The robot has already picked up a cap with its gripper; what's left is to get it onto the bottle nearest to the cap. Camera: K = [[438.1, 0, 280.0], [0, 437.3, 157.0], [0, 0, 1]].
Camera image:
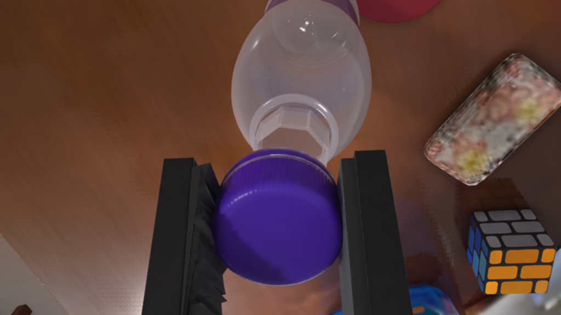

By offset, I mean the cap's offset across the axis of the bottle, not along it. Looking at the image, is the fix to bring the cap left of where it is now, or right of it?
The fix is to bring it right.
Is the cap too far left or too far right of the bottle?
left
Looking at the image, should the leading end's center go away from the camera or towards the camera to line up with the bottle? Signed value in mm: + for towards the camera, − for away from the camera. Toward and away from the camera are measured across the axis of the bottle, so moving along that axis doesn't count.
-3.7
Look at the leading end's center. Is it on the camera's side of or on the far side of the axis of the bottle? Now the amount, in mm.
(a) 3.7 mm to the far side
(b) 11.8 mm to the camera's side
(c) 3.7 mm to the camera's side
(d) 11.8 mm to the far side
c
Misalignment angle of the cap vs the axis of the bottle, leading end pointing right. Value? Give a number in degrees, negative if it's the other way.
-5
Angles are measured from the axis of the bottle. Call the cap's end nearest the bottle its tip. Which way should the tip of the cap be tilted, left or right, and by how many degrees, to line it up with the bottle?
Right, 5 degrees
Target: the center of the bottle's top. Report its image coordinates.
(290, 158)
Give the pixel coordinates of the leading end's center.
(278, 198)
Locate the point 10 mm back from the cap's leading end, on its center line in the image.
(278, 222)
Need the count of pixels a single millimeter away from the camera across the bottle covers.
2.8
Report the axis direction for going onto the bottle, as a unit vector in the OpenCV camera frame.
[0.10, -0.49, 0.87]
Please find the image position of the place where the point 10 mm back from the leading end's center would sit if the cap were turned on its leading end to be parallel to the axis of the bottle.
(274, 222)
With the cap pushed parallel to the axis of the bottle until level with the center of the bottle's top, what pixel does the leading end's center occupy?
(287, 147)
